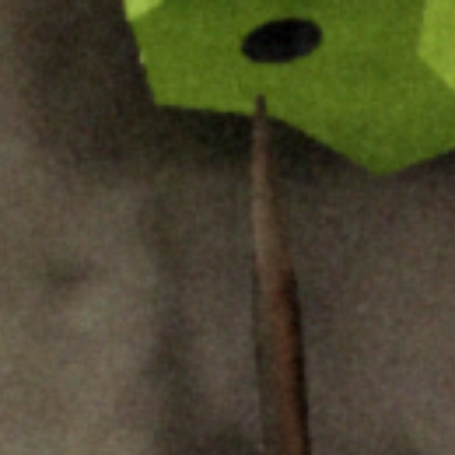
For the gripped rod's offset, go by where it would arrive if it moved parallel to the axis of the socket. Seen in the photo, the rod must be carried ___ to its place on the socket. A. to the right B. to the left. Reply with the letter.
A
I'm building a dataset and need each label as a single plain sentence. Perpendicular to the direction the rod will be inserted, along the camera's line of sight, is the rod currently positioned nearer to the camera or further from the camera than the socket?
It is positioned further from the camera.
